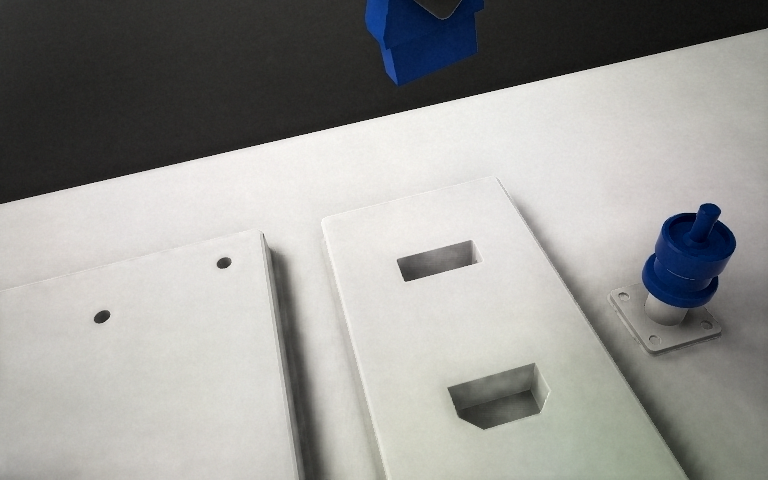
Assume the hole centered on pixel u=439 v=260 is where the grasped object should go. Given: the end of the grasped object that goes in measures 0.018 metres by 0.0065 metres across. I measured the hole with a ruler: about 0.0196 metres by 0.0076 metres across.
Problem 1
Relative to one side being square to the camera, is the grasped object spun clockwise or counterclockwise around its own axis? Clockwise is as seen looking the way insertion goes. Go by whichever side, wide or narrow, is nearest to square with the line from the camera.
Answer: counterclockwise

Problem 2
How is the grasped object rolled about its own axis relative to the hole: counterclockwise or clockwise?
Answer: counterclockwise

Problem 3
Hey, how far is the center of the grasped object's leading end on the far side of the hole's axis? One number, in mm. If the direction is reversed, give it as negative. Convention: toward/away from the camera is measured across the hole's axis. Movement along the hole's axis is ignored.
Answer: +16.9

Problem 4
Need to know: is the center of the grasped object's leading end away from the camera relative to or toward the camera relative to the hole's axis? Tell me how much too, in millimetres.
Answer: 16.9 mm away

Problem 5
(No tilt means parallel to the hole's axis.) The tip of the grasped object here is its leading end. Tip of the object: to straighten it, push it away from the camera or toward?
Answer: Toward

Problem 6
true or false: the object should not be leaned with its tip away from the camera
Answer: true

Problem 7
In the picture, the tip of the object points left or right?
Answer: right
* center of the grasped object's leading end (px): (431, 62)
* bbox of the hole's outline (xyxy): [396, 239, 484, 282]
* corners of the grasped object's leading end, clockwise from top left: (385, 71), (463, 39), (478, 52), (398, 86)
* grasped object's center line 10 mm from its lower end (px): (424, 17)
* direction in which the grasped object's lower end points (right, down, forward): [0.20, 0.63, 0.75]
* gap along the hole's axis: 42.4 mm
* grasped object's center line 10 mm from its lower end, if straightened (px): (429, 14)
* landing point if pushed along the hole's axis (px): (436, 211)
